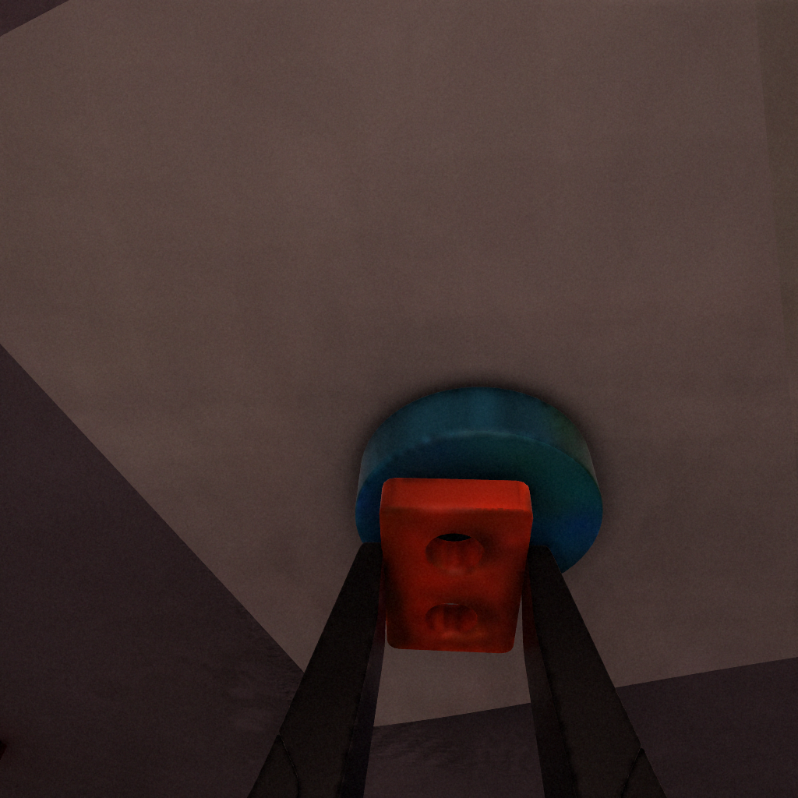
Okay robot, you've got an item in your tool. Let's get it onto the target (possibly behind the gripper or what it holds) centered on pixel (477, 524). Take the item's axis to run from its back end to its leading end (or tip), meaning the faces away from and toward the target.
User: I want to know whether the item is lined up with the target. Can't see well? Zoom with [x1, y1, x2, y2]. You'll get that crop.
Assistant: [280, 318, 760, 798]
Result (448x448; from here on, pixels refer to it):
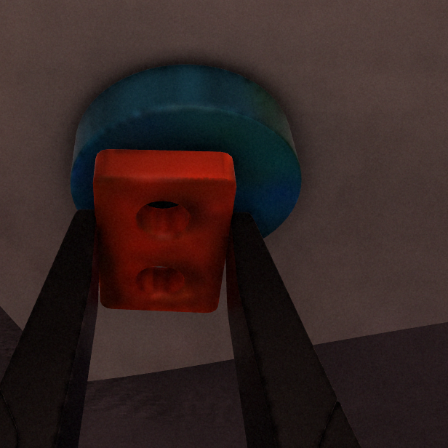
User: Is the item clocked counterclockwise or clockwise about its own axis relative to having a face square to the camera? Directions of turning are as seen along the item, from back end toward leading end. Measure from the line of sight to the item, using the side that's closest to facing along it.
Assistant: Clockwise
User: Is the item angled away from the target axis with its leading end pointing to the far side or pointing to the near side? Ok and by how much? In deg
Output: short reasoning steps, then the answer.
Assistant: If it were straight, the item would be seen about 52° from end-on
It's seen about 52° from end-on
Its back end leans 52 - 52 = 0°
Answer: 0°
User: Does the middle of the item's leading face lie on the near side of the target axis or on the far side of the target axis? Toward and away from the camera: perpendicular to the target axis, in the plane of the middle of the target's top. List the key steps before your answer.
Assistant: Leading end at [161, 223], target at [184, 192]
Gap along the axis ≈ 10.8 mm
Pushed straight on, it lands at [160, 184]
Its miss has a component of 9.2 px to the near side
Scale that way ≈ 3.01 px/mm
Offset = 9.2 / 3.01 = 3.1 mm
Answer: Near side
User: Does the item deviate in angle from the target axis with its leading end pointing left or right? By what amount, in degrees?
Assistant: 1° right
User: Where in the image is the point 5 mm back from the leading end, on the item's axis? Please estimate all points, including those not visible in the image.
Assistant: [161, 243]
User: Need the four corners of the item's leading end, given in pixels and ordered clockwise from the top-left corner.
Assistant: [95, 147], [234, 150], [215, 285], [102, 281]
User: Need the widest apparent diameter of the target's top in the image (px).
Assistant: 234
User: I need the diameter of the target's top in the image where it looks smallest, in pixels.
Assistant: 154
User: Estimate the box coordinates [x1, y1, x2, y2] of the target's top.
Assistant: [69, 106, 303, 261]
